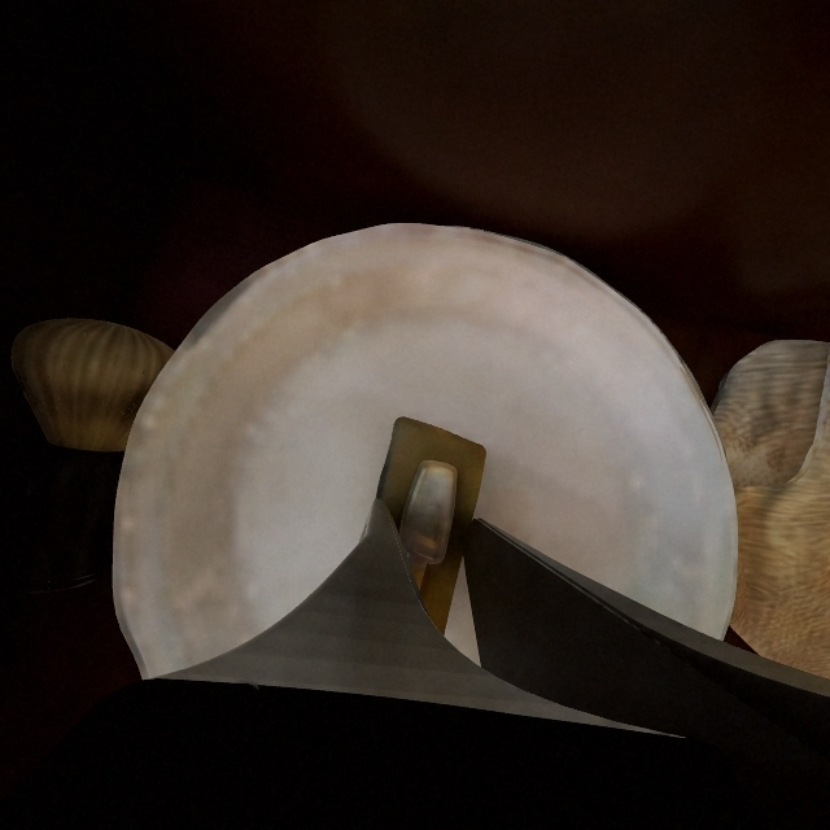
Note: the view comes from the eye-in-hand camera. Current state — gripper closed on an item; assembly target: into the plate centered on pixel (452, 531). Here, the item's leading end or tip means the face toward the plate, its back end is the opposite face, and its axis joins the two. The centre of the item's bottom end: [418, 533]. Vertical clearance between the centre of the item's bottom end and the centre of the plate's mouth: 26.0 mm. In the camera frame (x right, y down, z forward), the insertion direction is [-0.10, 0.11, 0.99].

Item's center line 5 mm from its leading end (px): [421, 539]
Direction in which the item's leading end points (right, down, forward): [-0.18, -0.06, 0.98]
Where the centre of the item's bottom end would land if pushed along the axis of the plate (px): [411, 519]
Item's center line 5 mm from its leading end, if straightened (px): [420, 537]
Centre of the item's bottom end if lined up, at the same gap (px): [468, 547]

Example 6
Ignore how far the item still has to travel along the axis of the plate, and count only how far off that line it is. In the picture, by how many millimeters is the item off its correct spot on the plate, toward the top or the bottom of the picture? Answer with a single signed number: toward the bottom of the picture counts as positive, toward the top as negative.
-4.9 mm

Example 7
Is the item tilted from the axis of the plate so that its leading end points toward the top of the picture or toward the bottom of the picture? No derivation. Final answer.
Up
